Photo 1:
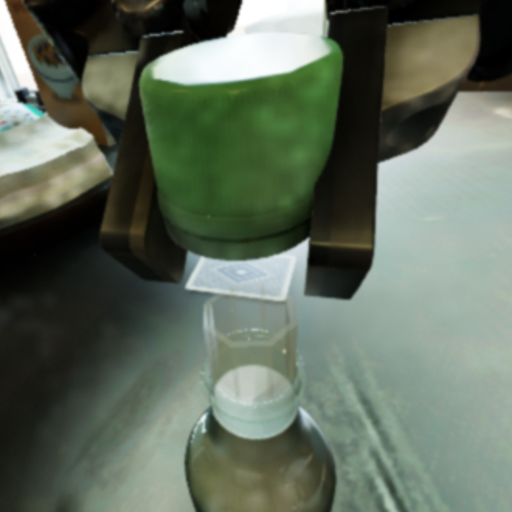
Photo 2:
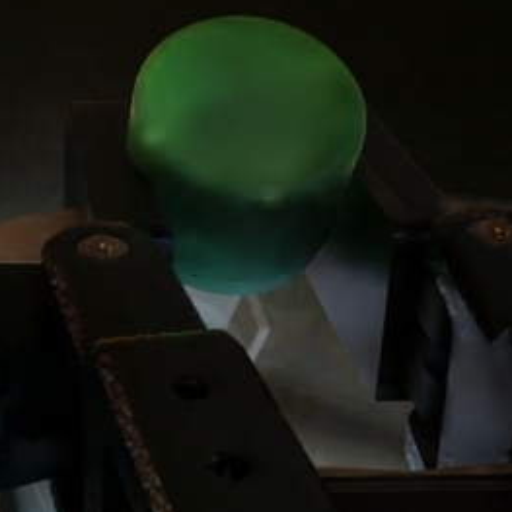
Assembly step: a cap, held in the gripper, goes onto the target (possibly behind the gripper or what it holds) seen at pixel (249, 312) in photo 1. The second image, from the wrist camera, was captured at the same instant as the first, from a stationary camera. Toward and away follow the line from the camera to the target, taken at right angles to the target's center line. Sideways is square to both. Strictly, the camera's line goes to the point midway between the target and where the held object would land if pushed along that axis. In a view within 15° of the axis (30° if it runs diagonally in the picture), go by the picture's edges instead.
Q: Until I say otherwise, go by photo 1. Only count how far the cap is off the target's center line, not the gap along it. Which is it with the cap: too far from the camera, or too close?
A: Too close to the camera, 3.6 mm.
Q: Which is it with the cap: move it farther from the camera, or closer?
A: Move it farther from the camera, 3.6 mm.
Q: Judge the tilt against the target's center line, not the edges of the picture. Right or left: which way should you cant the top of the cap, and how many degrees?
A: Left, 1.9 degrees
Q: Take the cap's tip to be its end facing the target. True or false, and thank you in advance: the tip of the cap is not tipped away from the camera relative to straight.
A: False
